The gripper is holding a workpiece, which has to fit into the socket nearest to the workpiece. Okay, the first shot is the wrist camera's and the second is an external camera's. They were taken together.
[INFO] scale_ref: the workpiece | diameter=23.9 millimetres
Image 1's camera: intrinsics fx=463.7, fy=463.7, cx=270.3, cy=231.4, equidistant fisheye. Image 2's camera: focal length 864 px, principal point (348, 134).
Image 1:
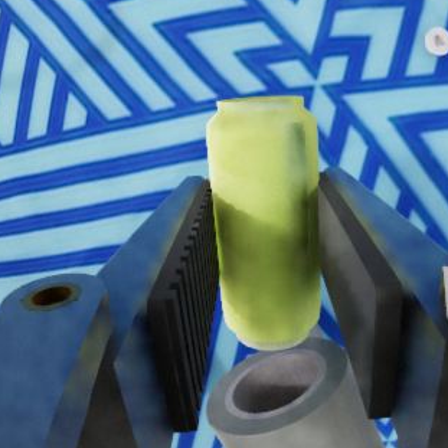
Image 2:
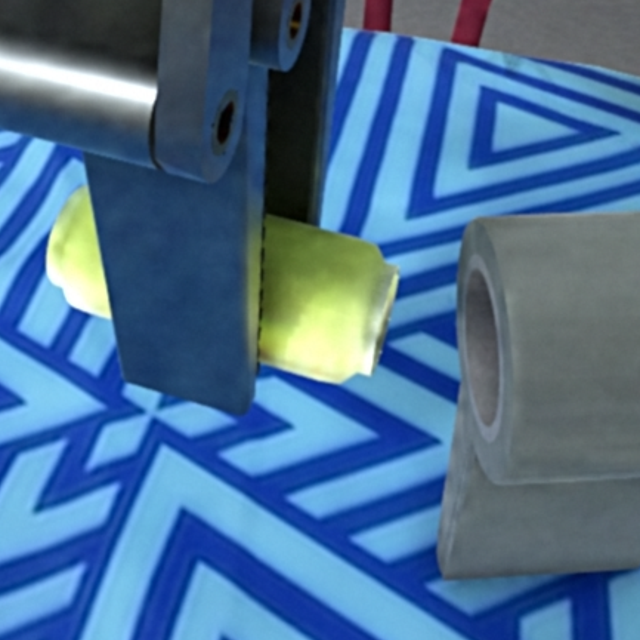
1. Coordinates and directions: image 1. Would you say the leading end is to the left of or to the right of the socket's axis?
right
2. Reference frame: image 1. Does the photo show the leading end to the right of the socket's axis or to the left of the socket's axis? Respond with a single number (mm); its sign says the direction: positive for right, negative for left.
6
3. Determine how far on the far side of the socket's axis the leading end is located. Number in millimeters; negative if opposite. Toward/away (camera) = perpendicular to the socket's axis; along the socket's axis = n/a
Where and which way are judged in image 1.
-2
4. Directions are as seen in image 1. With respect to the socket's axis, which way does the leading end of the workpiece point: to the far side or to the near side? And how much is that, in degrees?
far side, 8°
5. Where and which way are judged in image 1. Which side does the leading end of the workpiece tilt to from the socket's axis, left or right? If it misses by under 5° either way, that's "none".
left
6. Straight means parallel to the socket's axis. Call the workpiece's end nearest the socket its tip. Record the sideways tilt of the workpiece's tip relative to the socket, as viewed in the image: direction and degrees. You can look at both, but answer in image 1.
Left, 18°
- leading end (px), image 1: (273, 330)
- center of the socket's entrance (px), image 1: (274, 381)
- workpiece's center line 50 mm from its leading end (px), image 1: (261, 126)
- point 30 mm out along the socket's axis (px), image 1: (227, 286)
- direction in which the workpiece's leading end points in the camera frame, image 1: [0.05, 0.94, 0.33]
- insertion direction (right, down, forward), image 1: [0.39, 0.89, 0.25]
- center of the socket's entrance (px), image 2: (480, 346)
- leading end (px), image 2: (385, 320)
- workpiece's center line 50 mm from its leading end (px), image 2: (107, 243)
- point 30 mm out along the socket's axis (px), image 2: (293, 354)
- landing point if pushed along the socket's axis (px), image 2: (474, 316)
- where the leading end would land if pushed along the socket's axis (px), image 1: (294, 375)
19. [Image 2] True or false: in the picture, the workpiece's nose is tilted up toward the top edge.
False
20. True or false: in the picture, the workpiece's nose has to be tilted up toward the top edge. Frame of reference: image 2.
True
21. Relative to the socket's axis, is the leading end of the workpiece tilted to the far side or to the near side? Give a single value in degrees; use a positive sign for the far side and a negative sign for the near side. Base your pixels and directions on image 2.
-10
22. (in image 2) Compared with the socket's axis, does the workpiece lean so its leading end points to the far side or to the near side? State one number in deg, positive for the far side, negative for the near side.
-10
